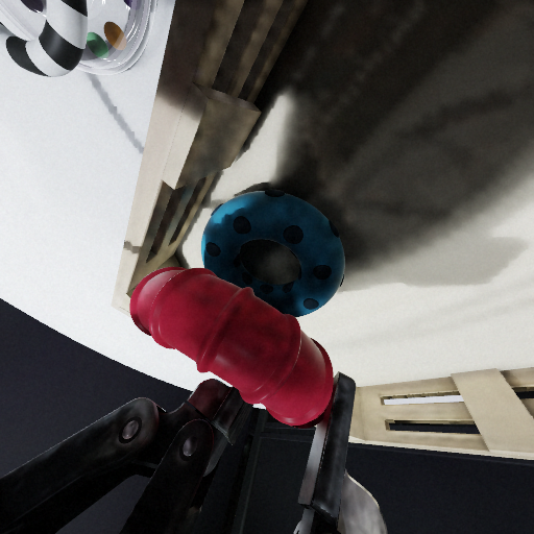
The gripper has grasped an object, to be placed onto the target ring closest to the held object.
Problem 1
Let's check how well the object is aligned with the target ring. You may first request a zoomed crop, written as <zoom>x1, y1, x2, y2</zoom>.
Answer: <zoom>100, 140, 350, 390</zoom>
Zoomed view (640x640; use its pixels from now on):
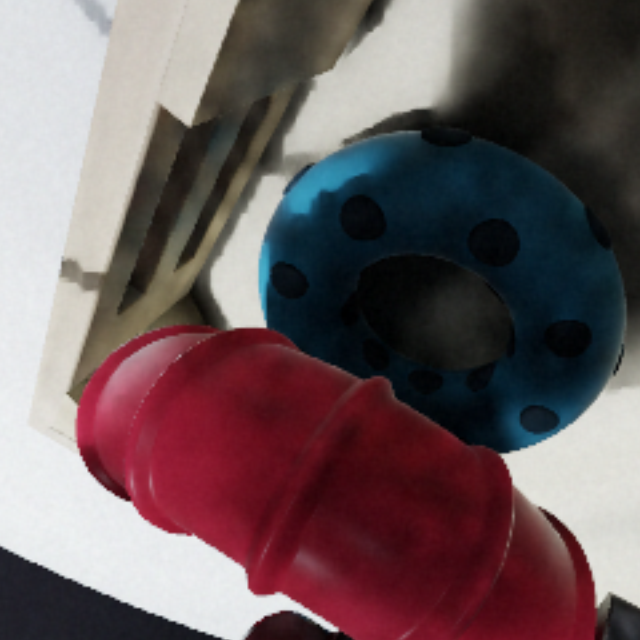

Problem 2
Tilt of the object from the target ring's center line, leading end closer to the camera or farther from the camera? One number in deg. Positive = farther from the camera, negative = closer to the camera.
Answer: -17

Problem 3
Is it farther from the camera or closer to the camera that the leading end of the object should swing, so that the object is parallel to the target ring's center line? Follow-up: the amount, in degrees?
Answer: 17° farther

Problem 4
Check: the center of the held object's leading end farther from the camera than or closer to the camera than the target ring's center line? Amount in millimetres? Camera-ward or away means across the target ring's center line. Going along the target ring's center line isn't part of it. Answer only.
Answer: 5.3 mm farther

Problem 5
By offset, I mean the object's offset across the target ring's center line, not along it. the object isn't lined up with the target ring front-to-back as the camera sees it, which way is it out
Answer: back, away from the camera

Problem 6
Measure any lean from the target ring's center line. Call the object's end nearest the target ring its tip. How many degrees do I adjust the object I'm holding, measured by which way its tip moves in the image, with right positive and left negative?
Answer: -8°

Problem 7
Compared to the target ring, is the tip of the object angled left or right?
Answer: Right.

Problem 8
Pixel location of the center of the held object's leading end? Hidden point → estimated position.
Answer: [375, 457]

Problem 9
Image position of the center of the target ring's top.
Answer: [416, 356]

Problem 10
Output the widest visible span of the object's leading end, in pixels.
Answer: 419

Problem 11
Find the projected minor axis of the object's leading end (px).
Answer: 121

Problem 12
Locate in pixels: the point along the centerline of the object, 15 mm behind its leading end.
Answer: [334, 526]

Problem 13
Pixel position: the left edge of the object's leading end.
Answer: [212, 359]

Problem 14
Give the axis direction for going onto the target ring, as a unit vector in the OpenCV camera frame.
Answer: [0.25, -0.60, 0.76]

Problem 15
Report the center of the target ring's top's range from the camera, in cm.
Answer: 11.1 cm

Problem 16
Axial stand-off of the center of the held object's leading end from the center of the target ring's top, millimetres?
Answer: 26.9 mm

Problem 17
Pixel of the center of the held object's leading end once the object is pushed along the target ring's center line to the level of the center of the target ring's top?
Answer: [411, 370]
